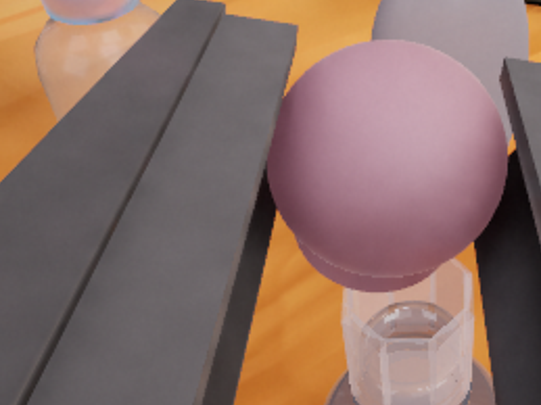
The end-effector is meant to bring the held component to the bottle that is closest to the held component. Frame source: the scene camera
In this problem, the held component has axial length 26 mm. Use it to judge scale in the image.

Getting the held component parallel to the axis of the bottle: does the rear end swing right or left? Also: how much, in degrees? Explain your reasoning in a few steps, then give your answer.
Bottom at [375, 220]
20 mm back along its center line: [399, 118]
If it were straight, that would be at [366, 91]
The difference has a component of 32.0 px right
At about 9.95 px/mm, that's 32.0 / 9.95 = 3.2 mm
Its rear end leans asin(3.2 / 20) = 9° that way, so its bottom points left
Answer: left, 9°

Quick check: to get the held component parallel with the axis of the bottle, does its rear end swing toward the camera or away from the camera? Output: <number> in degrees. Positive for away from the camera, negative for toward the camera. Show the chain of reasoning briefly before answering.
Bottom at [375, 220]
20 mm back along its center line: [399, 118]
If it were straight, that would be at [366, 91]
The difference has a component of 23.6 px toward the camera
At about 6.37 px/mm, that's 23.6 / 6.37 = 3.7 mm
Its rear end leans asin(3.7 / 20) = 11° that way, so its bottom points away from the camera
Answer: 11

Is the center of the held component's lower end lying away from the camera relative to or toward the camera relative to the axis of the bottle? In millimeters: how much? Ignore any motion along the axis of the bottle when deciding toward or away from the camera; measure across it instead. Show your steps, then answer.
Bottom at [375, 220], bottle at [408, 290]
Gap along the axis ≈ 16.3 mm
Pushed straight on, it lands at [381, 300]
Its miss has a component of 7.7 px toward the camera
Scale that way ≈ 6.11 px/mm
Offset = 7.7 / 6.11 = 1.3 mm
Answer: toward, 1.3 mm

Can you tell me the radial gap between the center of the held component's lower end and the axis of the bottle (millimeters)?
3.8 mm
